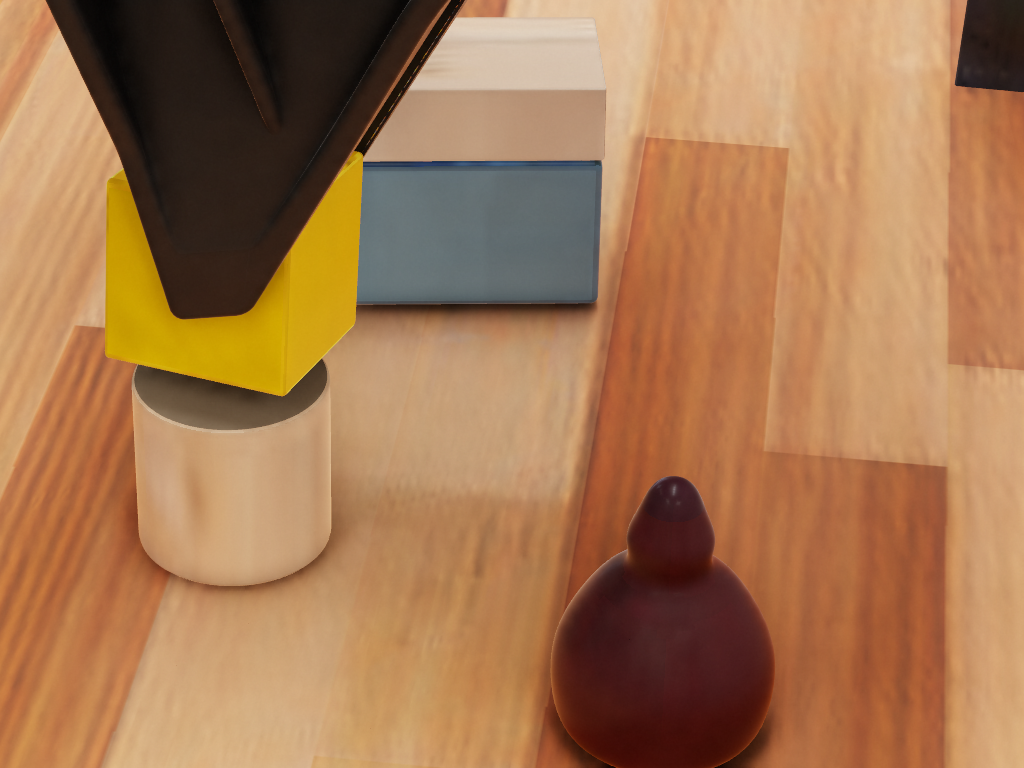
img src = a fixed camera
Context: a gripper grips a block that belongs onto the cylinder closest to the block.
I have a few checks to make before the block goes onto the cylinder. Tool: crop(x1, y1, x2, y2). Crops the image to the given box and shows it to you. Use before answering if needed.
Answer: crop(0, 140, 390, 530)
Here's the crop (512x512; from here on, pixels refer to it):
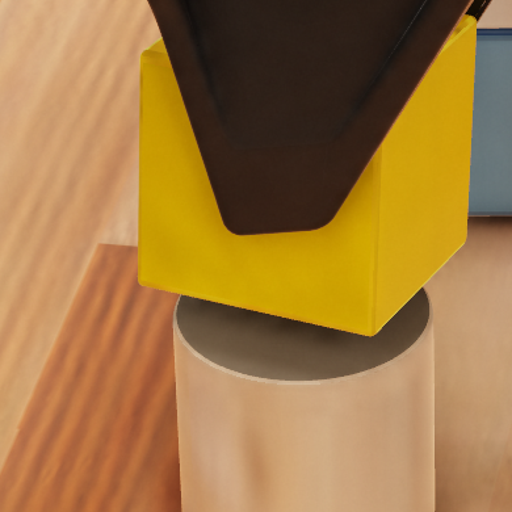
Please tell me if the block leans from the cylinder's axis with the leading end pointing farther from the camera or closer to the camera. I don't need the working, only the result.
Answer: closer
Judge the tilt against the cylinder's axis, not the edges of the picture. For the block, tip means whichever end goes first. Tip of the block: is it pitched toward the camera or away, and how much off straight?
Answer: Toward, 6°
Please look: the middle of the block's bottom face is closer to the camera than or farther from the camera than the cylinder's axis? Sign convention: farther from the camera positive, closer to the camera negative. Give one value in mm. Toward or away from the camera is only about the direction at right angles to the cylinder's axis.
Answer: -0.5
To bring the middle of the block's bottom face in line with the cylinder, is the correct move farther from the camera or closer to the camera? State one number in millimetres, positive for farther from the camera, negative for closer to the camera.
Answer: 0.5
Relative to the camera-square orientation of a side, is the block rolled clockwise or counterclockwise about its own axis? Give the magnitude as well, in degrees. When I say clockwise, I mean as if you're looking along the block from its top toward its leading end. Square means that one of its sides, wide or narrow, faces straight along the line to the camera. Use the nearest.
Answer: clockwise, 24°
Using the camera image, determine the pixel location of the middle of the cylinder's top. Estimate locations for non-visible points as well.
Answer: [303, 309]
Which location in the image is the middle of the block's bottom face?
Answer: [304, 264]
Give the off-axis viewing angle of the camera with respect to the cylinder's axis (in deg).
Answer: 57°
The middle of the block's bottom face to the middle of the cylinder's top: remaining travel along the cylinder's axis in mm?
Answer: 6.5 mm
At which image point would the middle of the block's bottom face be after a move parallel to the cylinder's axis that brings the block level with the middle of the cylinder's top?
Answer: [306, 311]
